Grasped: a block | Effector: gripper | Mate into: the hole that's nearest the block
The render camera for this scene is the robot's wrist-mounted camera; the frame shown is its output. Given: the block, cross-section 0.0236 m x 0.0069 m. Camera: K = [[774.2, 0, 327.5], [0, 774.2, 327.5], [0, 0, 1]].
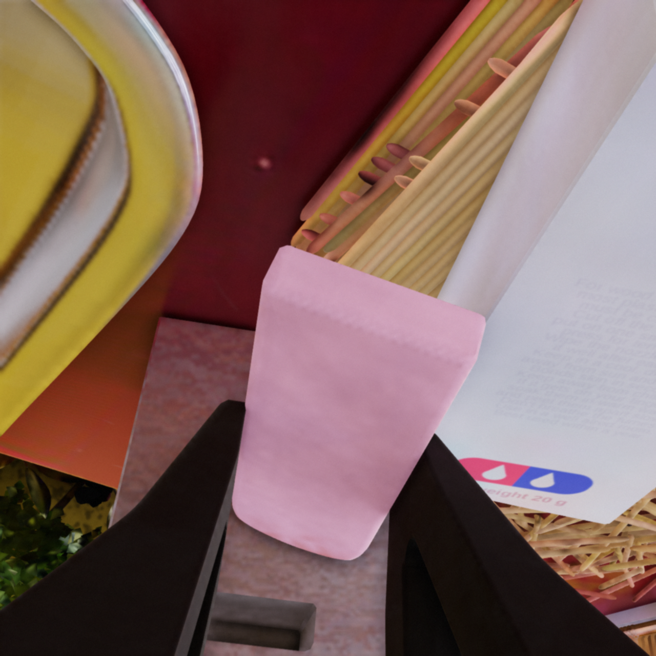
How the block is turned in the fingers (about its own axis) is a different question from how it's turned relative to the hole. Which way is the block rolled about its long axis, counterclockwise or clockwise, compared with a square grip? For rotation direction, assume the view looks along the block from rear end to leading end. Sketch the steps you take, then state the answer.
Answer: Across its leading end, its midline runs from [254, 513] to [340, 546]
Square in the fingers, that would run from [251, 523] to [342, 535]
So it's rolled about 14° clockwise
Answer: clockwise

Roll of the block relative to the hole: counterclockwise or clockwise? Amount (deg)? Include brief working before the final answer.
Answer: Across its leading end, its midline runs from [254, 513] to [340, 546]
Matched to the hole, that would run from [251, 523] to [342, 535]
So it's rolled about 14° clockwise
Answer: clockwise, 14 degrees

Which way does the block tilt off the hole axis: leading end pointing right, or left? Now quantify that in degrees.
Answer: right, 1 degree

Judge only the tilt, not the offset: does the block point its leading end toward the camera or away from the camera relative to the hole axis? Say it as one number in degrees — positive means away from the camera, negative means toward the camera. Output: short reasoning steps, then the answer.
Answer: Leading end at [297, 529]
50 mm back along its center line: [348, 380]
If it were straight, that would be at [351, 391]
The difference has a component of 9.5 px away from the camera
At about 7.12 px/mm, that's 9.5 / 7.12 = 1.3 mm
Its rear end leans asin(1.3 / 50) = 1° that way, so its leading end points toward the camera
Answer: -1

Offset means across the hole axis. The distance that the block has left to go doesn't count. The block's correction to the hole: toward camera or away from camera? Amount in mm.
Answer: Toward camera, 14.2 mm.

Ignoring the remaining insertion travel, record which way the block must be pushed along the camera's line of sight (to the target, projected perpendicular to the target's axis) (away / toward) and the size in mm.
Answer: Toward, 14.2 mm

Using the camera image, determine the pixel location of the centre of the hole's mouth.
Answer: [244, 619]

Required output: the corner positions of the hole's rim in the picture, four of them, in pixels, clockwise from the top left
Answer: [177, 587], [316, 604], [312, 652], [169, 635]

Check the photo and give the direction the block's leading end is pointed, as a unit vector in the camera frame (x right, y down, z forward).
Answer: [-0.16, 0.57, 0.81]

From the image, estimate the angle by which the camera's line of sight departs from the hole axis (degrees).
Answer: 13 degrees

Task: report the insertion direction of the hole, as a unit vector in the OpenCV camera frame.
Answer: [-0.16, 0.54, 0.82]

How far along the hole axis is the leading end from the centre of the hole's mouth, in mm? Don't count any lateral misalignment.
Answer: Hard to tell from nearly end-on: roughly 1 to 17 mm. A side view would help.

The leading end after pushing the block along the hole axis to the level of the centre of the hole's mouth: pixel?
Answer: [288, 550]
